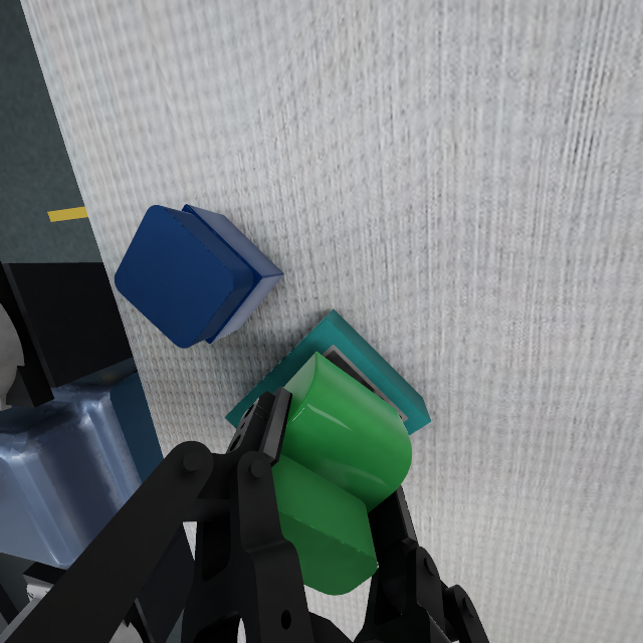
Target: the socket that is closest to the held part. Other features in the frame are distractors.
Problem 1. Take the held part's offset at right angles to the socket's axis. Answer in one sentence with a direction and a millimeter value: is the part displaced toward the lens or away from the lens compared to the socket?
It is displaced 9 mm toward the lens.
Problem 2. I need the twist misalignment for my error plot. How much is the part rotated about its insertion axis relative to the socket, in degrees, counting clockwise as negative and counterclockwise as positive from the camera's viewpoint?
4°
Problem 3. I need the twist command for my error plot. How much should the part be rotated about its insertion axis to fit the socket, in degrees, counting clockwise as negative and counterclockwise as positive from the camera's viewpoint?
-4°
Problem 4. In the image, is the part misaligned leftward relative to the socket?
Yes
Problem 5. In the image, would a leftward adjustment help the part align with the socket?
No
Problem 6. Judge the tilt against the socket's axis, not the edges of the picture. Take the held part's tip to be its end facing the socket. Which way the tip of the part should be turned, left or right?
It should be turned to the right.
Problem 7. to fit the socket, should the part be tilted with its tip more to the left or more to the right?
right
